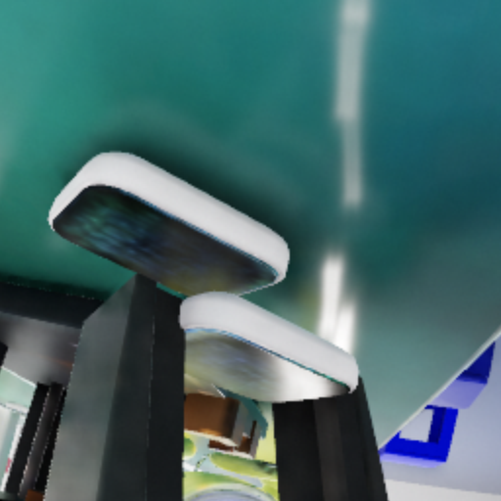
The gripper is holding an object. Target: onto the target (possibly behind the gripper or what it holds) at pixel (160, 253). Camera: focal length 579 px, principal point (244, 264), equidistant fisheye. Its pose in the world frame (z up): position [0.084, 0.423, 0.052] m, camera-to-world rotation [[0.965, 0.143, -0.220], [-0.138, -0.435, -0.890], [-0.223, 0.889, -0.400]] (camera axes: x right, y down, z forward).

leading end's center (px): (249, 329)
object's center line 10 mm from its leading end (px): (242, 369)
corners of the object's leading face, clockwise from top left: (144, 309), (222, 280), (355, 348), (269, 364)
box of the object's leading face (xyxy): [144, 280, 355, 364]
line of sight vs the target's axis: 68 deg
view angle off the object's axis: 70 deg
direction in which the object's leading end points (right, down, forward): [0.17, -0.88, 0.45]
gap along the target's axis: 6.2 mm
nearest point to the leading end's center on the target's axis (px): (152, 279)
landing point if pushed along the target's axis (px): (255, 305)
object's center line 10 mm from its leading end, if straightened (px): (240, 369)
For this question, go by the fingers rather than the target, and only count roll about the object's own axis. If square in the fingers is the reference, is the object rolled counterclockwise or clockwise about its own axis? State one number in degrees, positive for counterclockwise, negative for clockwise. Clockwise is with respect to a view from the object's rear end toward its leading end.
0
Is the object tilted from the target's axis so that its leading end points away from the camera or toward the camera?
away
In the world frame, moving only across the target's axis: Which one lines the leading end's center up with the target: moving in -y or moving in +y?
+y
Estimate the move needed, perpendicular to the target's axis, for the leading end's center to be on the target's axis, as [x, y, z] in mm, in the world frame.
[-18.2, 22.0, 0.0]
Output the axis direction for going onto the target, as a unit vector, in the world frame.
[0.00, 0.00, -1.00]
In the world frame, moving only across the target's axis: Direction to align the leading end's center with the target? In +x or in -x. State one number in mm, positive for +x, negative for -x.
-18.2
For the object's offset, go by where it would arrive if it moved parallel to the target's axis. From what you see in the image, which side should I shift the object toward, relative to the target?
The left
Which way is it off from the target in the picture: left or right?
Right
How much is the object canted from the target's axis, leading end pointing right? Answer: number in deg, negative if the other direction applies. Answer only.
-2
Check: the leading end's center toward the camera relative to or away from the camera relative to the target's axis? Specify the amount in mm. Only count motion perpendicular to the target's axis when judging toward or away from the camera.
away, 15.8 mm
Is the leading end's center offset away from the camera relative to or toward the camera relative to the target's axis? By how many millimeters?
away, 15.8 mm
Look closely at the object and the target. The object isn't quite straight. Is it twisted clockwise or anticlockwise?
clockwise
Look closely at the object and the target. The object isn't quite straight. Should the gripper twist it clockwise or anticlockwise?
anticlockwise
